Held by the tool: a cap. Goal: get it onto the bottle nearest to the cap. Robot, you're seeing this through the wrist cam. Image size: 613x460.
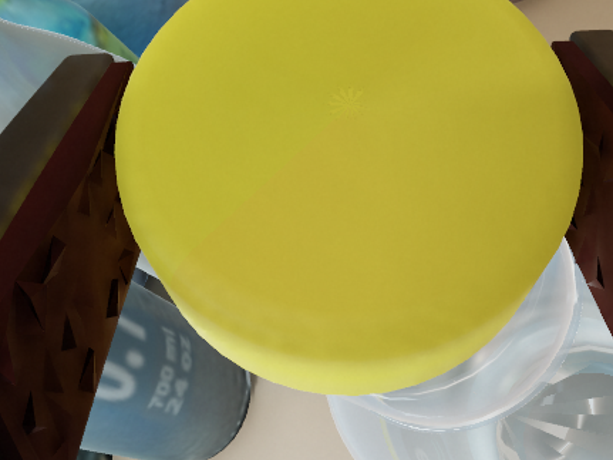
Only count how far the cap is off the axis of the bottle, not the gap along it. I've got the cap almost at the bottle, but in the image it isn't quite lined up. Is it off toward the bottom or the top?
top
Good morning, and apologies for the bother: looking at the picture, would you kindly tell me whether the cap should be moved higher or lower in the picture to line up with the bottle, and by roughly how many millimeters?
Lower, by 1 mm
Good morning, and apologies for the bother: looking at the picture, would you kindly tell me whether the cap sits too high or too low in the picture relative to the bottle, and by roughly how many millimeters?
Too high, by 1 mm
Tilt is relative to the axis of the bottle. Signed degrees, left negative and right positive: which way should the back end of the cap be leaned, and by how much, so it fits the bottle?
-24°
